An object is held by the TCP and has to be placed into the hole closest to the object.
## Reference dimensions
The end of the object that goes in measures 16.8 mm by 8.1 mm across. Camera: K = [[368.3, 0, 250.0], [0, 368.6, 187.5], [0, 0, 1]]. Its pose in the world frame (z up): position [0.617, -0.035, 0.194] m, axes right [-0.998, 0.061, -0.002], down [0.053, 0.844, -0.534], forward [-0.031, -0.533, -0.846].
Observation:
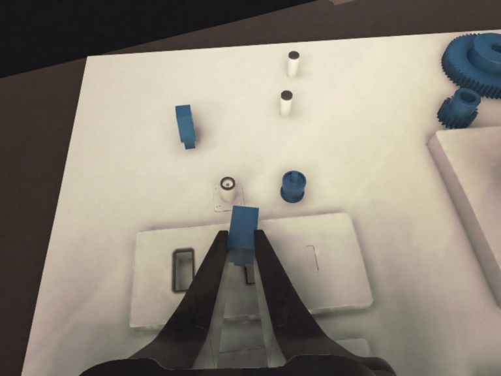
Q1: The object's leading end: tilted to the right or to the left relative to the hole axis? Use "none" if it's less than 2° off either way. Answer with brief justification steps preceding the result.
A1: Leading end at x=243, y=250
20 mm back along its center line: x=243, y=232
If it were straight, that would be at x=242, y=233
The difference has a component of 0.5 px to the right
At about 2.18 px/mm, that's 0.5 / 2.18 = 0.2 mm
Its tail end leans asin(0.2 / 20) = 1° that way, so its leading end points to the left
=> none

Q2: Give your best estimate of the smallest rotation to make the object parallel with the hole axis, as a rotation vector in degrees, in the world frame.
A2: [-1, 1, 0]

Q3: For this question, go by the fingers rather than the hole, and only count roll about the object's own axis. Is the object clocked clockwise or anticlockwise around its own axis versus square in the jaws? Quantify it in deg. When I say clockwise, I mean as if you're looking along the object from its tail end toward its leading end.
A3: clockwise, 7°

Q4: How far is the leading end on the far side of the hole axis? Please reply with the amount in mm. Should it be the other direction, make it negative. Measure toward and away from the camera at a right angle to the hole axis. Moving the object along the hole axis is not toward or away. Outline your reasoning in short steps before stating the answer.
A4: Leading end at x=243, y=250, hole at x=257, y=262
Gap along the axis ≈ 4.3 mm
Pushed straight in, it lands at x=243, y=254
Its miss has a component of 8.8 px further from the camera
Scale that way ≈ 1.85 px/mm
Offset = 8.8 / 1.85 = 4.8 mm
=> 4.8

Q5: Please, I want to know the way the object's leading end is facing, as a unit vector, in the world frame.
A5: [0.01, 0.02, -1.00]

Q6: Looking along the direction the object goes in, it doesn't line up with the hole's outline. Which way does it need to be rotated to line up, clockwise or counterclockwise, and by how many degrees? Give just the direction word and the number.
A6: counterclockwise 12

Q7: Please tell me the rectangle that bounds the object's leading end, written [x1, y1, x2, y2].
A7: [234, 235, 252, 266]

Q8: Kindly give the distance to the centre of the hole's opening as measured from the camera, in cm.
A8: 19.1 cm

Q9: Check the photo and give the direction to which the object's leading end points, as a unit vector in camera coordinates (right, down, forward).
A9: [-0.01, 0.55, 0.83]

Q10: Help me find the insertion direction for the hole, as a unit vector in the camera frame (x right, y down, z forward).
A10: [0.00, 0.53, 0.85]

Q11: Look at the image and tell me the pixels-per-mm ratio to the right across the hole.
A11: 2.0
